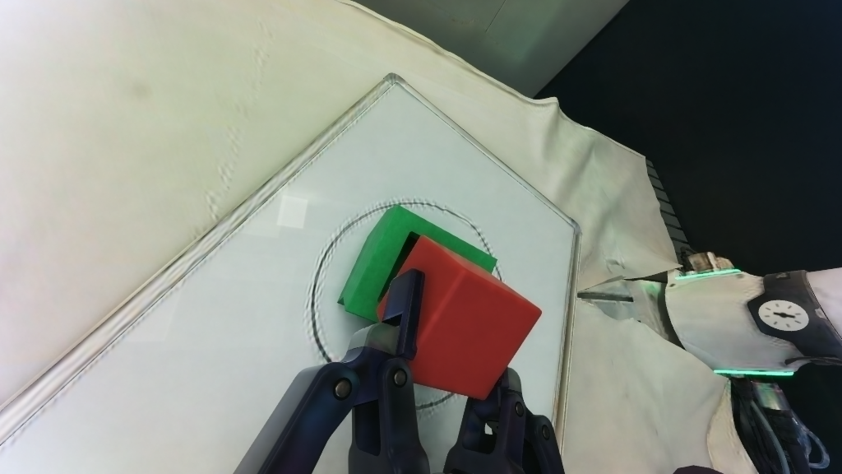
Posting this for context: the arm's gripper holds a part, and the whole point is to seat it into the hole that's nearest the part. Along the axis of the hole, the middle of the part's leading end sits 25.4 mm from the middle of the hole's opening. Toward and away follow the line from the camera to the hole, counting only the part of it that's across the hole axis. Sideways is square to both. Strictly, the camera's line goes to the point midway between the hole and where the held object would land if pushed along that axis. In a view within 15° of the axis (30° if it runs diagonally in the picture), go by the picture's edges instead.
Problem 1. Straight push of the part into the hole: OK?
Not yet. Tilt the part's rear end 13° up in the image and 8° closer to the camera, pivoting on its leading end. Move the part 2.6 mm up in the image and 4.8 mm farther from the camera. Then slide it straight in.

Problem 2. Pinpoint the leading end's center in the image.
(432, 288)

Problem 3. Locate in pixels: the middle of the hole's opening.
(426, 280)

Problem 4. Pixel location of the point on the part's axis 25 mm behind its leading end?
(450, 310)

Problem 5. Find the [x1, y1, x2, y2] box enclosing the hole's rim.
[376, 230, 470, 328]

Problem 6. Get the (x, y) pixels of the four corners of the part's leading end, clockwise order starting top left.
(420, 233), (483, 268), (442, 334), (374, 310)

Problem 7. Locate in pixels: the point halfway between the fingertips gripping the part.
(451, 291)

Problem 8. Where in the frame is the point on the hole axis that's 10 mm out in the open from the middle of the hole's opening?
(431, 283)

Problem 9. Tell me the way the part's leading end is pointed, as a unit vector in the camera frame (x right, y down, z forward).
[-0.32, -0.27, 0.91]

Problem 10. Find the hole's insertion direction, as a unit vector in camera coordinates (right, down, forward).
[-0.32, 0.00, 0.95]

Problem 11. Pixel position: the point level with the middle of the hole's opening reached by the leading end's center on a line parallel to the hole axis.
(419, 281)
